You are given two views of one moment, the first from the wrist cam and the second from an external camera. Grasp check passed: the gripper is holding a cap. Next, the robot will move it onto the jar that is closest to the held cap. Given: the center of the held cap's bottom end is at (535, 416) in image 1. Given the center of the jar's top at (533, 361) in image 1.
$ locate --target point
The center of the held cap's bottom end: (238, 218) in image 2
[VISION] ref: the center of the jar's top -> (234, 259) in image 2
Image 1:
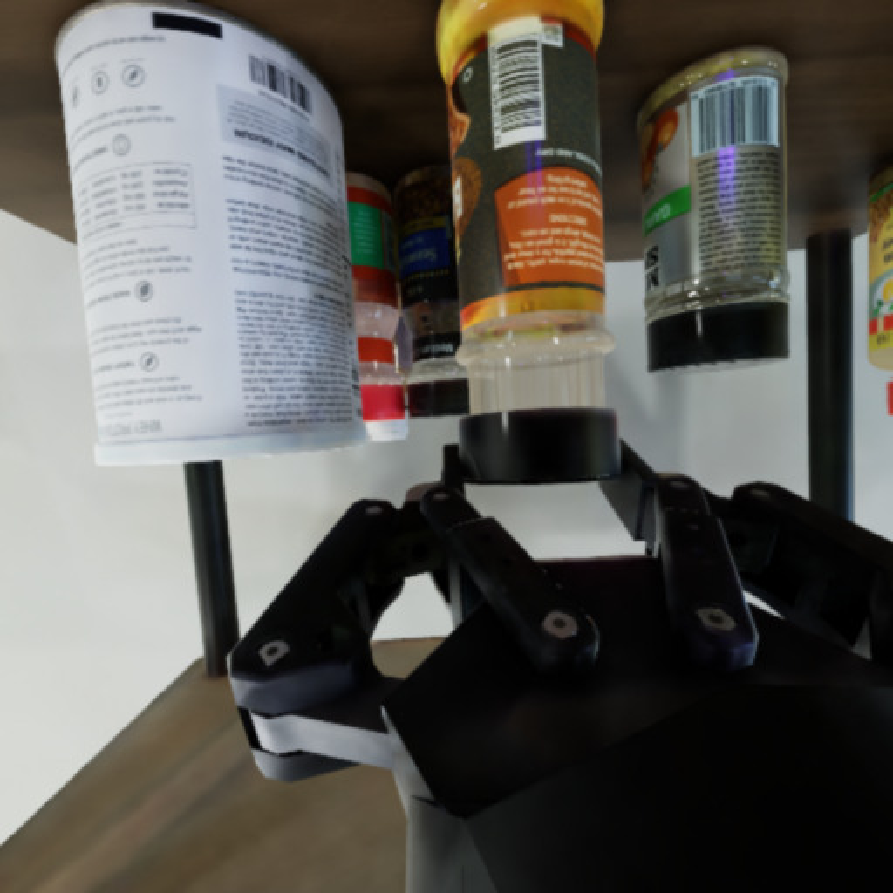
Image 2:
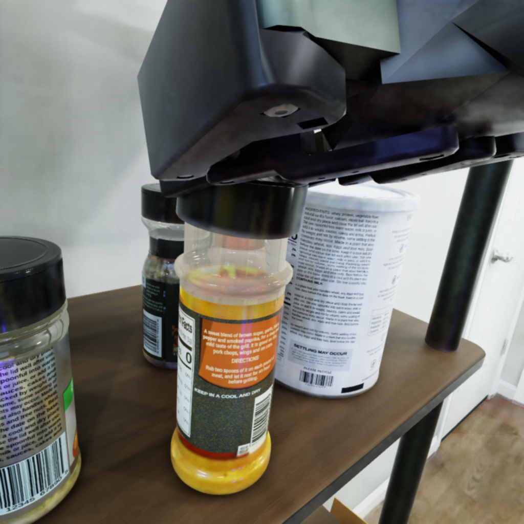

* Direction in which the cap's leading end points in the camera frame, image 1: [-0.04, -1.00, 0.03]
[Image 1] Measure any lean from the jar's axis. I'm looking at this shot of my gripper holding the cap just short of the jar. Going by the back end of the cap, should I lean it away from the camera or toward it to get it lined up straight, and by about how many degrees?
Away from the camera, 5°
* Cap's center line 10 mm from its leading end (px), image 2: (242, 196)
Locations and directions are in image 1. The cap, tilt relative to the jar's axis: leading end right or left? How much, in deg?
0 degrees
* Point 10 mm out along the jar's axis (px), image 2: (236, 238)
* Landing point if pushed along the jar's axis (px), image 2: (235, 259)
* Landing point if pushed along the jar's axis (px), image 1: (532, 361)
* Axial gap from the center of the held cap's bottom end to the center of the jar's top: 19.4 mm
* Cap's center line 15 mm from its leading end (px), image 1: (536, 458)
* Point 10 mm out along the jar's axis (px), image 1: (534, 390)
